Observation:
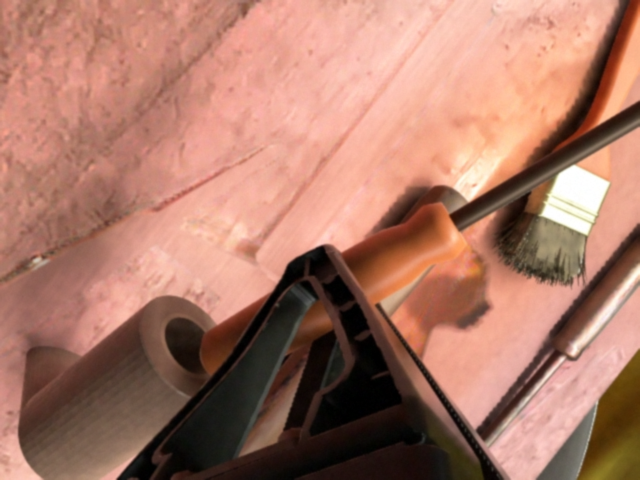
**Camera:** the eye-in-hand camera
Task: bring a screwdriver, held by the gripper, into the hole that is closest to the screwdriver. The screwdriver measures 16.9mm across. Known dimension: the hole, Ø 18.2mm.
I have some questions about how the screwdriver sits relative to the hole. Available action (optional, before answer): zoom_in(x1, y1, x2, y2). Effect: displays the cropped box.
zoom_in(70, 130, 420, 480)
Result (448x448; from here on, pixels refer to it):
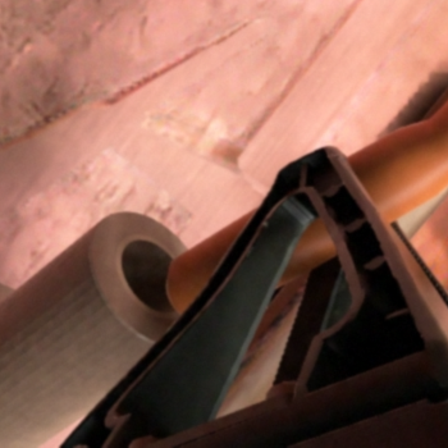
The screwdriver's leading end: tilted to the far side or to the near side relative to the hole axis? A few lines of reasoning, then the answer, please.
If it were straight, the screwdriver would be seen about 54° from end-on
It's seen about 58° from end-on
Its back end leans 58 - 54 = 4° to the far side, so its leading end points to the near side
Final answer: Near side
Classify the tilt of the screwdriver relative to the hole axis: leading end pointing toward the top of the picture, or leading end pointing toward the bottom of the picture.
Up
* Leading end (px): x=179, y=297
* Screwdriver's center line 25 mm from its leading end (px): x=271, y=244
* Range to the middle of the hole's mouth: 15.8 cm
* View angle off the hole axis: 53°
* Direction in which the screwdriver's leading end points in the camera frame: [-0.82, 0.50, 0.27]
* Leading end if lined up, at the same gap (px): x=162, y=269
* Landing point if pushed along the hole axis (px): x=171, y=303
